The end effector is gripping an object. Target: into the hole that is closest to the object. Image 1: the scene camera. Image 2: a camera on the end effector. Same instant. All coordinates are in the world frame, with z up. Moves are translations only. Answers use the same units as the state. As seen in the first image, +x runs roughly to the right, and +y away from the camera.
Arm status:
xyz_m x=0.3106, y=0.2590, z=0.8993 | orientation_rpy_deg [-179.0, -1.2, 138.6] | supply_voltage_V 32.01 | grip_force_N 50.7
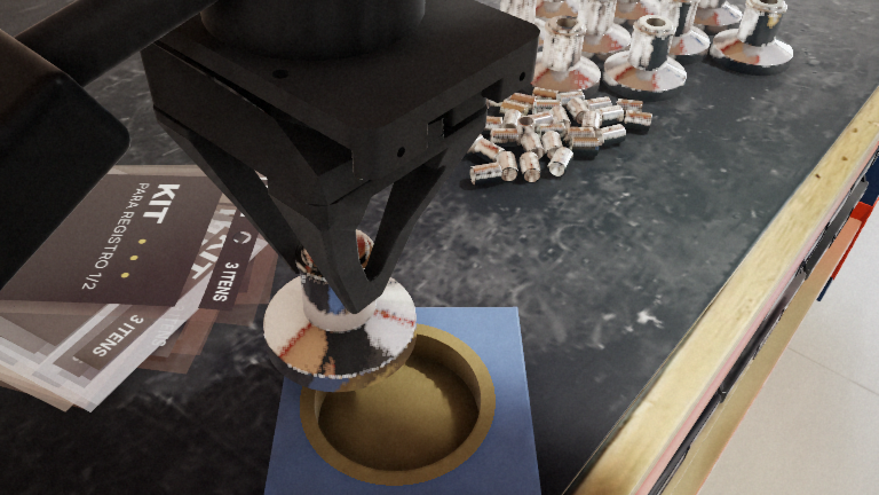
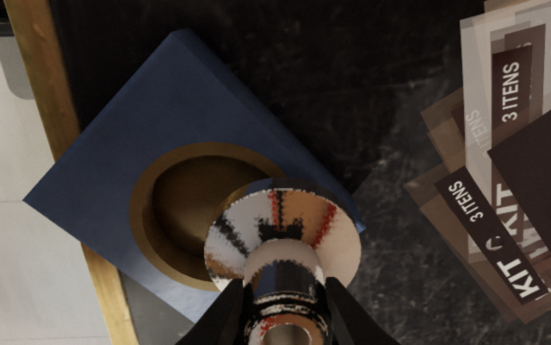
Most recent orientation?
[-179.0, -1.2, 138.6]

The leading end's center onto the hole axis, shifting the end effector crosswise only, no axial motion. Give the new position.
x=0.3317, y=0.2423, z=0.8993

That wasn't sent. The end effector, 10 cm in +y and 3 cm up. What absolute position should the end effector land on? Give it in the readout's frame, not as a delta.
x=0.3106, y=0.3590, z=0.9293
